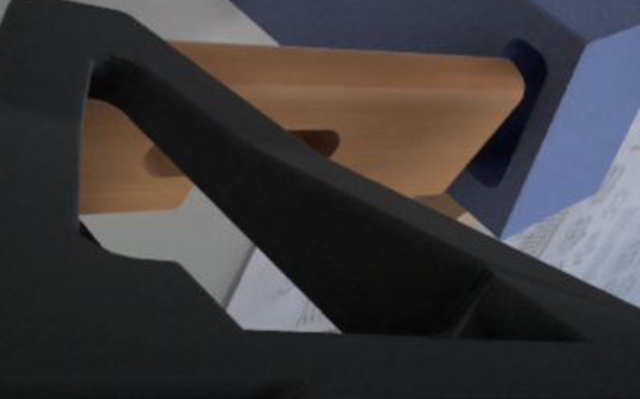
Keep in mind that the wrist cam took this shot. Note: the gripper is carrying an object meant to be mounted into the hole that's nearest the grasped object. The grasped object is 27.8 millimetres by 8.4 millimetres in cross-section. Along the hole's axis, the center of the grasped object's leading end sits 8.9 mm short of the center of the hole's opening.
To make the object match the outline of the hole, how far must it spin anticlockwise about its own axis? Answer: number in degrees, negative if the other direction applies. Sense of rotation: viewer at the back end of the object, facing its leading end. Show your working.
Across its leading end, its midline runs from (455, 109) to (481, 147)
Matched to the hole, that would run from (453, 112) to (483, 144)
So it's rolled about 11° clockwise
Answer: 11
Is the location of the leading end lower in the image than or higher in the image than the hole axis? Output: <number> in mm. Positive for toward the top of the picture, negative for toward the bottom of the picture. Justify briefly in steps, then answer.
Leading end at (468, 128), hole at (502, 115)
Gap along the axis ≈ 8.9 mm
Pushed straight in, it lands at (503, 114)
Its miss has a component of 1.1 px toward the top of the picture
Scale that way ≈ 6.01 px/mm
Offset = 1.1 / 6.01 = 0.2 mm
Answer: 0.2
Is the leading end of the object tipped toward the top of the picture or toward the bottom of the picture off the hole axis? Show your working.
Leading end at (468, 128)
50 mm back along its center line: (209, 129)
If it were straight, that would be at (221, 225)
The difference has a component of 92.8 px toward the top of the picture
At about 7.46 px/mm, that's 92.8 / 7.46 = 12.4 mm
Its back end leans asin(12.4 / 50) = 14° that way, so its leading end points toward the bottom of the picture
Answer: down
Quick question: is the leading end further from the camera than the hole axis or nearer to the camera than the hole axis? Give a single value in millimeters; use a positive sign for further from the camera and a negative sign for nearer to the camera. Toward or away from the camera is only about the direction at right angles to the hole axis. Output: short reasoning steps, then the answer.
Leading end at (468, 128), hole at (502, 115)
Gap along the axis ≈ 8.9 mm
Pushed straight in, it lands at (503, 114)
Its miss has a component of 1.2 px nearer to the camera
Scale that way ≈ 4.43 px/mm
Offset = 1.2 / 4.43 = 0.3 mm
Answer: -0.3
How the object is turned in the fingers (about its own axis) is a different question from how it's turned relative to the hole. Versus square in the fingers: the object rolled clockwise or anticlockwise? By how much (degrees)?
clockwise, 8 degrees
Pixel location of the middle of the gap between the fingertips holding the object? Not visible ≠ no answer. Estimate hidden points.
(38, 112)
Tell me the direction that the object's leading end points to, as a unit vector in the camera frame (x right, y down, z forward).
[0.76, 0.00, 0.65]
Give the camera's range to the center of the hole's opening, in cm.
19.3 cm
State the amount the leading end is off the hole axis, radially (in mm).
0.3 mm
